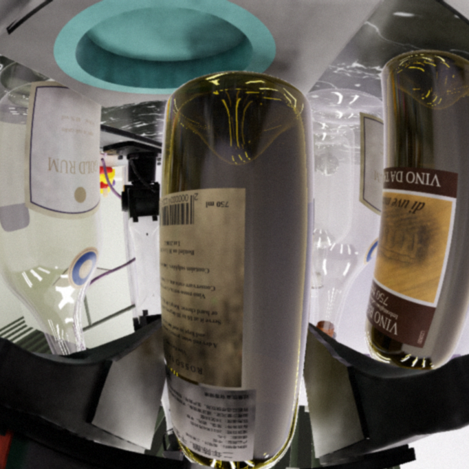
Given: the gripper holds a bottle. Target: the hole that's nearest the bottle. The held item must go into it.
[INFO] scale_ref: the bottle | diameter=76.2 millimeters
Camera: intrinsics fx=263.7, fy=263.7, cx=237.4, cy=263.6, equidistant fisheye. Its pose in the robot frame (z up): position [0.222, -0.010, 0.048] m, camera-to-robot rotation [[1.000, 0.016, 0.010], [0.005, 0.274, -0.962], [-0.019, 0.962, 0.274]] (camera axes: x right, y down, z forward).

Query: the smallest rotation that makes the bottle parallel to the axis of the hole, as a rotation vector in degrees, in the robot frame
[10, 0, 0]

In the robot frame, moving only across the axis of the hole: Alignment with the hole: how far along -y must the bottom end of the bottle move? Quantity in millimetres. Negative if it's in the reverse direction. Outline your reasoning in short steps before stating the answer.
Move right ≈ -36.9 mm, along [0.99, -0.13, 0.00]
Move to the far side ≈ -28.7 mm, along [-0.13, -0.99, 0.00]
y: -36.9 × -0.13 + -28.7 × -0.99 = 33.2 mm
Answer: -33.2

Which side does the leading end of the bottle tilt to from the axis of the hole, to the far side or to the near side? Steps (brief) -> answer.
If it were straight, the bottle would be seen about 72° from end-on
It's seen about 62° from end-on
Its back end leans 72 - 62 = 10° to the near side, so its leading end points to the far side
Answer: far side

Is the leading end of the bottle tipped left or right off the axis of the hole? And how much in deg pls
right, 1 degree

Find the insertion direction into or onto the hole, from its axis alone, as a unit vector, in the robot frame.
[0.00, 0.00, -1.00]

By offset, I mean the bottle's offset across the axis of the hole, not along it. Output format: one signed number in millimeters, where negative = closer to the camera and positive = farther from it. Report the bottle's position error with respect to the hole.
28.7

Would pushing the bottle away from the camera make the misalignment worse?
Yes
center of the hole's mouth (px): [163, 58]
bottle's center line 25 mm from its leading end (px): [237, 148]
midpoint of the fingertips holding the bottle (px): [235, 316]
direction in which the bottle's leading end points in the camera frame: [0.02, -0.99, -0.11]
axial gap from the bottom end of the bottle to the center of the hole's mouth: 14.5 mm
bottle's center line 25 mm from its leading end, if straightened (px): [237, 150]
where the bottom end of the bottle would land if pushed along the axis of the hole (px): [239, 82]
